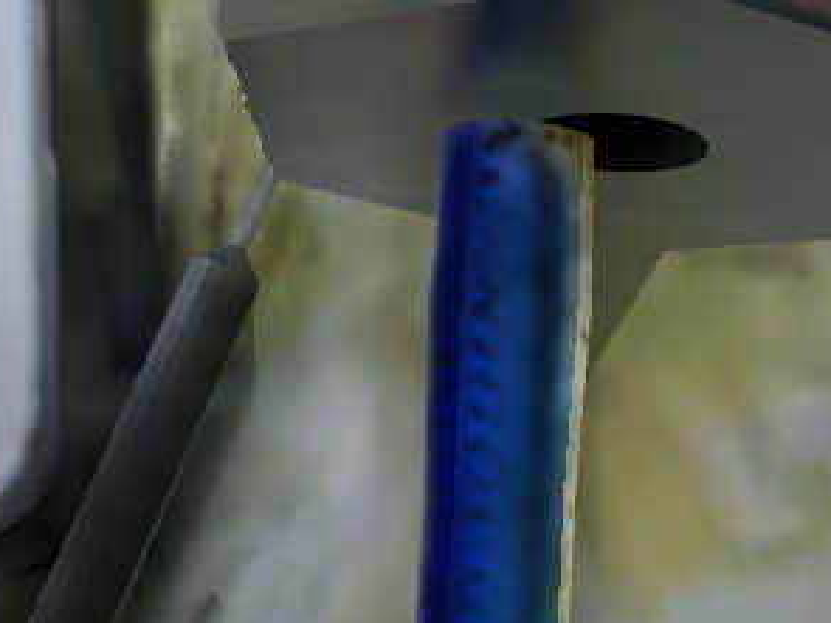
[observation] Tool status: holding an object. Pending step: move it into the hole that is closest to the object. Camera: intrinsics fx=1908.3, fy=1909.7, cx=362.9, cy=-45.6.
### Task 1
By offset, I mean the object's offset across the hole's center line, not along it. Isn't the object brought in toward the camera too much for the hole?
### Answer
Yes
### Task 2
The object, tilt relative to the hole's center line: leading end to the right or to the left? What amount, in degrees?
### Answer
1° left
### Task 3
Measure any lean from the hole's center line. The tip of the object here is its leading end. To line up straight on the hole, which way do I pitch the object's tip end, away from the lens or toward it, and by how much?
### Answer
Away from the lens, 5°
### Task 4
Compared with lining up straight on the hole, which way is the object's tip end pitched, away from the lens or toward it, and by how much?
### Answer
Toward the lens, 5°
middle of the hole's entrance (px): (615, 143)
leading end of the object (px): (518, 139)
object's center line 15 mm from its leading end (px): (502, 431)
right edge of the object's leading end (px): (595, 143)
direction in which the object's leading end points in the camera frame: [0.08, -0.94, 0.33]
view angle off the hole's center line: 71°
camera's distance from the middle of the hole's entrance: 10.5 cm
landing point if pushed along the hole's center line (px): (520, 115)
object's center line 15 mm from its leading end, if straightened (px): (497, 427)
